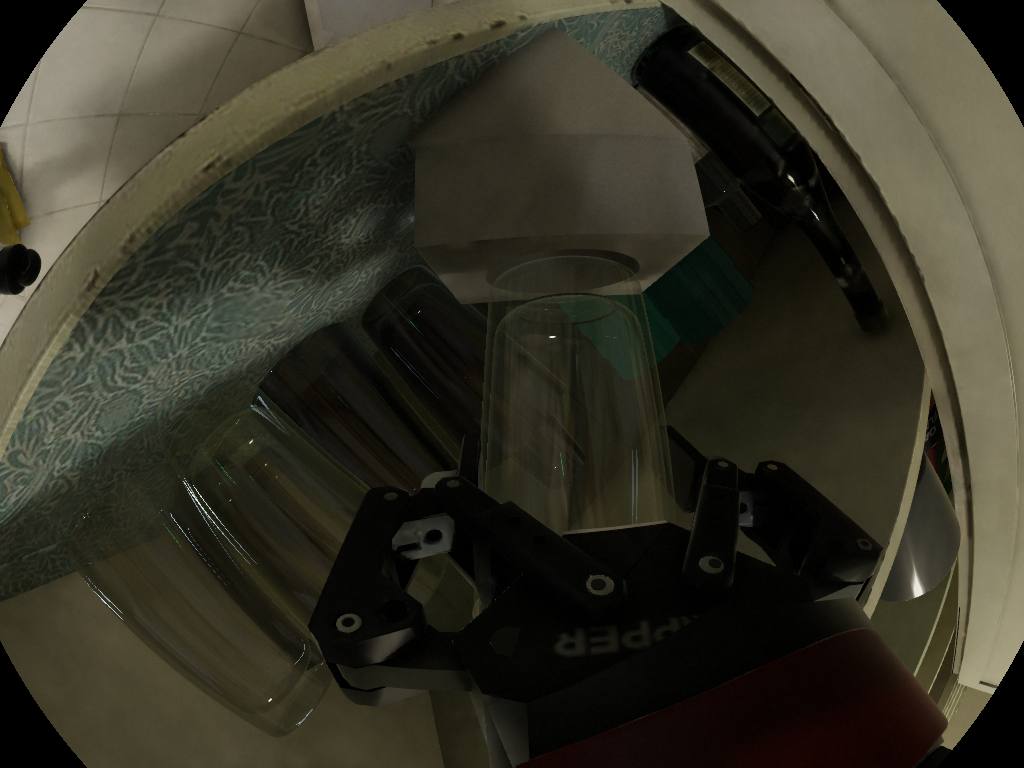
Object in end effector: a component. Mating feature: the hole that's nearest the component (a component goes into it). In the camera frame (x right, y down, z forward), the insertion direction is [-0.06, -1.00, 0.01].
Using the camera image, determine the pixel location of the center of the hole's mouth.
(562, 274)
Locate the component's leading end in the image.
(563, 283)
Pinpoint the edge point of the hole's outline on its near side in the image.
(560, 249)
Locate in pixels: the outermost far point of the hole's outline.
(564, 292)
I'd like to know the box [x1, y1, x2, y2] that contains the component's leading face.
[493, 252, 634, 305]
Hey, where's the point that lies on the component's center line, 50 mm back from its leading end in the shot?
(571, 401)
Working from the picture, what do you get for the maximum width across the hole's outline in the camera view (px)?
155 px
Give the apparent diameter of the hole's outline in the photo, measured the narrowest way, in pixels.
43 px
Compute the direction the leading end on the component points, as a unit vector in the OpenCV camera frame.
[-0.04, -0.99, 0.12]
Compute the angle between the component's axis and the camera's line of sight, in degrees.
69 deg
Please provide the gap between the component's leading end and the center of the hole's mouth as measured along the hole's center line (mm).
5 mm
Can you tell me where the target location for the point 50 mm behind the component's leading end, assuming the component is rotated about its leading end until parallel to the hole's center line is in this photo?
(572, 401)
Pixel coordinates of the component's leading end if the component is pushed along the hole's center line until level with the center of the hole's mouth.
(562, 271)
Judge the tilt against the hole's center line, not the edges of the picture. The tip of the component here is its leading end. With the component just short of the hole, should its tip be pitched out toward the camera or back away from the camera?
Out toward the camera
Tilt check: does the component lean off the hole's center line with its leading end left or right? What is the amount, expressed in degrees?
0 deg
